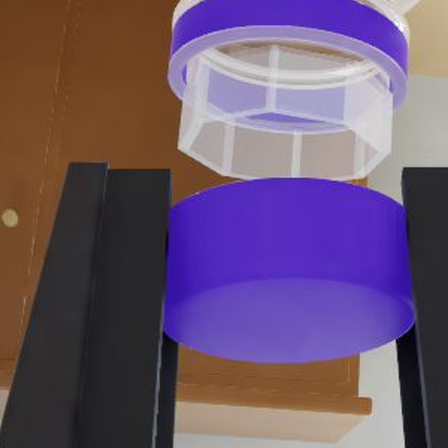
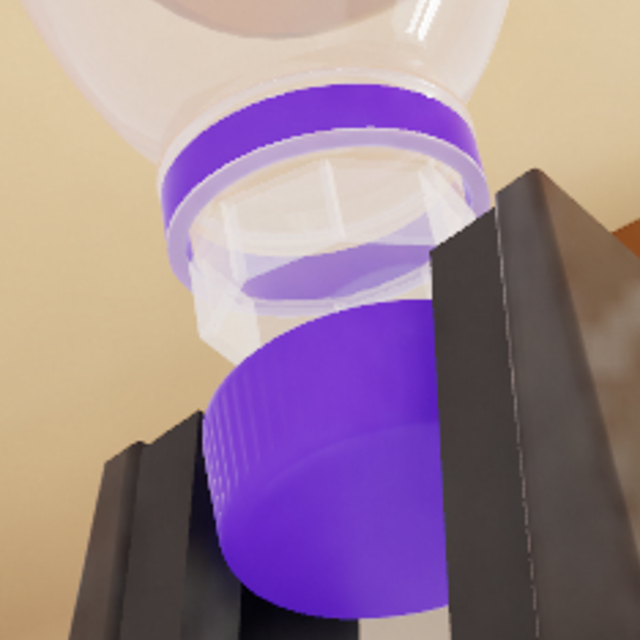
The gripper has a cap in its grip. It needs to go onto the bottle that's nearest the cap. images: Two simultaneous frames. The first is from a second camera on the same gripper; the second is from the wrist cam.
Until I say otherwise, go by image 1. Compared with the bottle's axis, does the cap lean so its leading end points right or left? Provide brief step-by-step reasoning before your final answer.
Leading end at (286, 235)
10 mm back along its center line: (288, 310)
If it were straight, that would be at (281, 313)
The difference has a component of 6.0 px right
At about 8.2 px/mm, that's 6.0 / 8.2 = 0.7 mm
Its rear end leans asin(0.7 / 10) = 4° that way, so its leading end points left
Answer: left

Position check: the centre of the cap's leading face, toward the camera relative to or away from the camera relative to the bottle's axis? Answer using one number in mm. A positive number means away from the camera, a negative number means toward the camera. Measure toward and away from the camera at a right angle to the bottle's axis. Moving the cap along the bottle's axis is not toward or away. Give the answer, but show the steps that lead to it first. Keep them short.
Image 1: leading end at (286, 235), bottle at (283, 150)
Image 2: leading end at (384, 413), bottle at (346, 310)
Let g be the gap along the axis, d the offset away from image 1's camera, and s the offset to the right in image 1
s ≈ 1.2 mm
In image 1 it looks 10.6 mm out along the axis: 0.93 g + 0.36 d = 10.6
In image 2 it looks 1.5 mm across the axis (right is positive): 0.56 d + 0.83 s = 1.5
Solving: g = 11.0 mm, d = 0.9 mm
Answer: 0.9

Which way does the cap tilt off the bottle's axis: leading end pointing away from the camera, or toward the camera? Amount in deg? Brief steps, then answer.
If it were straight, the cap would be seen about 73° from end-on
It's seen about 66° from end-on
Its rear end leans 73 - 66 = 7° toward the camera, so its leading end points away from the camera
Answer: away, 7 degrees

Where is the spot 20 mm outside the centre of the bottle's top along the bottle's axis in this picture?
(272, 302)

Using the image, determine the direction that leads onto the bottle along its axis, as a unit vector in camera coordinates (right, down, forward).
[0.05, -0.94, 0.34]

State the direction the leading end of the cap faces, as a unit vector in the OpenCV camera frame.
[-0.03, -0.89, 0.46]

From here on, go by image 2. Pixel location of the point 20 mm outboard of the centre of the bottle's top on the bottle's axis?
(386, 508)

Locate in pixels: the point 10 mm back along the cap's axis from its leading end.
(403, 508)

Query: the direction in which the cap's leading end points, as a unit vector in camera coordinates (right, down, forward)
[-0.18, -0.69, 0.70]

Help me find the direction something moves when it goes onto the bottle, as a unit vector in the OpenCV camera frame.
[-0.20, -0.78, 0.59]

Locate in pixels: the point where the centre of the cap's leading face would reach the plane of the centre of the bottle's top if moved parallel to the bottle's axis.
(363, 307)

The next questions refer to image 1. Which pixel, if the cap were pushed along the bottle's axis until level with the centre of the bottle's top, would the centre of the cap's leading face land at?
(292, 153)

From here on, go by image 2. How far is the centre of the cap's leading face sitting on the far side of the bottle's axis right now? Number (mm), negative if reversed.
0.1
